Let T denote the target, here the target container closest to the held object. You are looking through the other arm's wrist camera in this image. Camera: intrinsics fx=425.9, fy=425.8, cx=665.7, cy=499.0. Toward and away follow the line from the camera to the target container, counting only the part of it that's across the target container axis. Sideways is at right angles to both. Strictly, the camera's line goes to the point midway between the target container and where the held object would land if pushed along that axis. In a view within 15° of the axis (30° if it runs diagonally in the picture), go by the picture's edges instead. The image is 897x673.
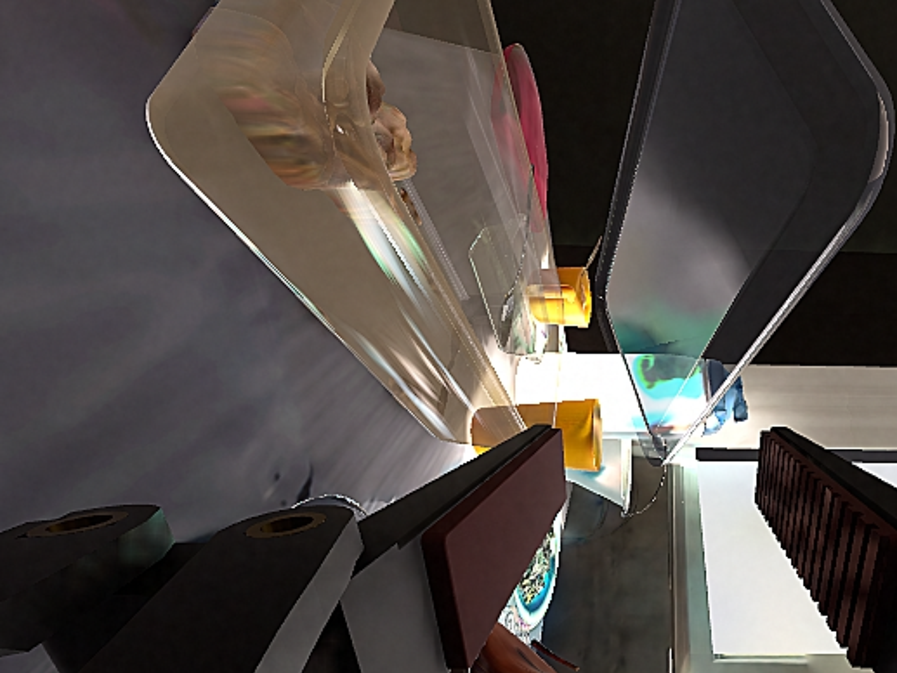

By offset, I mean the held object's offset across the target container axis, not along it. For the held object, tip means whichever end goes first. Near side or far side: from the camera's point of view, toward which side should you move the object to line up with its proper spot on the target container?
Far side
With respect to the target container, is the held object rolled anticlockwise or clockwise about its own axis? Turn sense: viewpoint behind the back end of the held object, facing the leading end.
Anticlockwise
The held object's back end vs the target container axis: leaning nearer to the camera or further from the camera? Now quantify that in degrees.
26 degrees further
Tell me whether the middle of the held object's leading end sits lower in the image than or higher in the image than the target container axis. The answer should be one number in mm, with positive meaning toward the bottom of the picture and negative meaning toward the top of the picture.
-3.3
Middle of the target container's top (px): x=515, y=262
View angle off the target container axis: 74 degrees
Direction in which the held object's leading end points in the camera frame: [-0.89, 0.20, -0.41]
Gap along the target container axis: 94.2 mm
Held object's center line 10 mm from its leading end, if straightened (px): x=682, y=260
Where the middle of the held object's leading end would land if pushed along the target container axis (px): x=505, y=255
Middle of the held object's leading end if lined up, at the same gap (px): x=665, y=265
